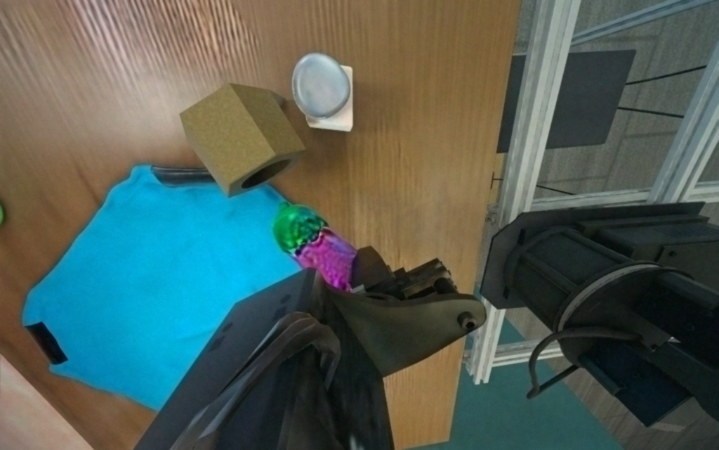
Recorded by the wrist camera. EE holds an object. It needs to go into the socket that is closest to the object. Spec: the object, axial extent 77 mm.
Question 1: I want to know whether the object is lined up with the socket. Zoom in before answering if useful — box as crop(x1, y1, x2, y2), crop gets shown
crop(210, 120, 410, 320)
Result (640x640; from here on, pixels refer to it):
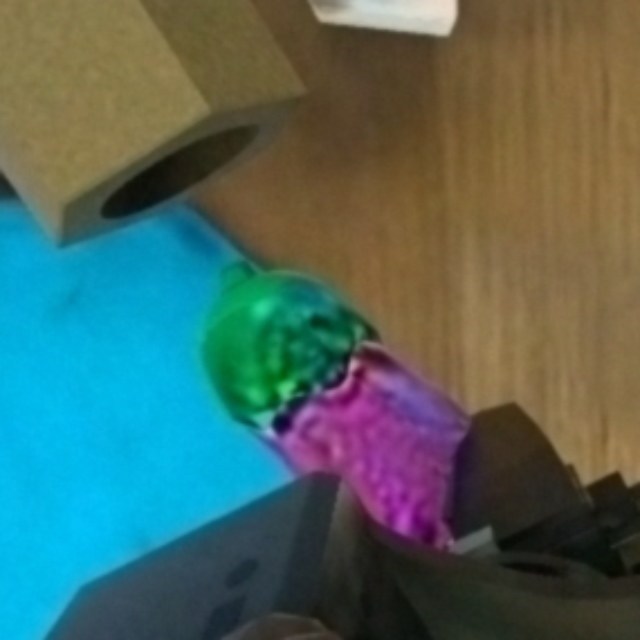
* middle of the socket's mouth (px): (183, 172)
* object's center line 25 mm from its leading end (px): (313, 390)
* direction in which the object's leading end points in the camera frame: [-0.52, -0.84, -0.16]
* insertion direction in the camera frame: [-0.52, -0.84, -0.16]
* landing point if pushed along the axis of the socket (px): (167, 172)
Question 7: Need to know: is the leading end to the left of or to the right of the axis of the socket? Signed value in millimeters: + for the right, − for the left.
-2.2
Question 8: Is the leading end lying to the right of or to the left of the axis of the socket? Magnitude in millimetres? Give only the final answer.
2.2 mm left
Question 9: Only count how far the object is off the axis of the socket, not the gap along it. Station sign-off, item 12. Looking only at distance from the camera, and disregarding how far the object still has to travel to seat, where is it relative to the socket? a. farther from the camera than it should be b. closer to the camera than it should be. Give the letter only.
b
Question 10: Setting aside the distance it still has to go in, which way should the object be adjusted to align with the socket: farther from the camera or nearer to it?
Farther
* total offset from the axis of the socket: 5.8 mm
